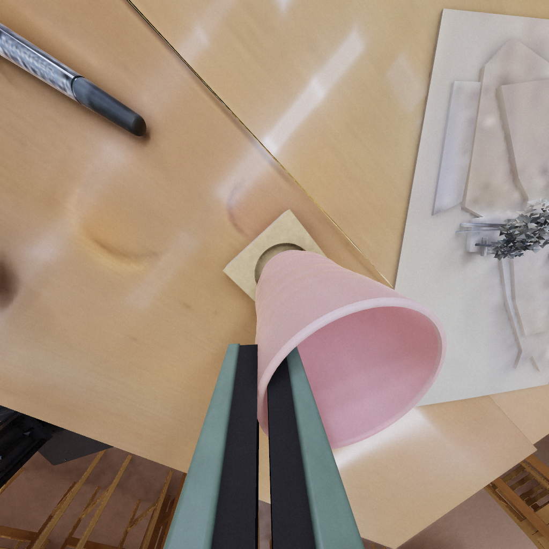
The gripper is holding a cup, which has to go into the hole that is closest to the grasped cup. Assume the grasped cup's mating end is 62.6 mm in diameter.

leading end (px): (290, 280)
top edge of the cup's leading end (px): (292, 249)
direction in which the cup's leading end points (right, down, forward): [-0.19, -0.35, 0.92]
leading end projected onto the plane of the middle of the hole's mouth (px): (287, 275)
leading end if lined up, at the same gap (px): (288, 278)
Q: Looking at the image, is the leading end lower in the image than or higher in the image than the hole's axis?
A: lower
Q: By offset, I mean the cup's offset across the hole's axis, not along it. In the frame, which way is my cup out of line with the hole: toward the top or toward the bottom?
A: bottom
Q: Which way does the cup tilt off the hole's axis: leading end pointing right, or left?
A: left
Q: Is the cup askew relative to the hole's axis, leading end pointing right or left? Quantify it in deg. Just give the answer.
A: left, 4.3°
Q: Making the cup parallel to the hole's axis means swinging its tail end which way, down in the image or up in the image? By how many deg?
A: up, 5.2°
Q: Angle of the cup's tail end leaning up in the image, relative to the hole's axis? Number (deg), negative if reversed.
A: -5.2
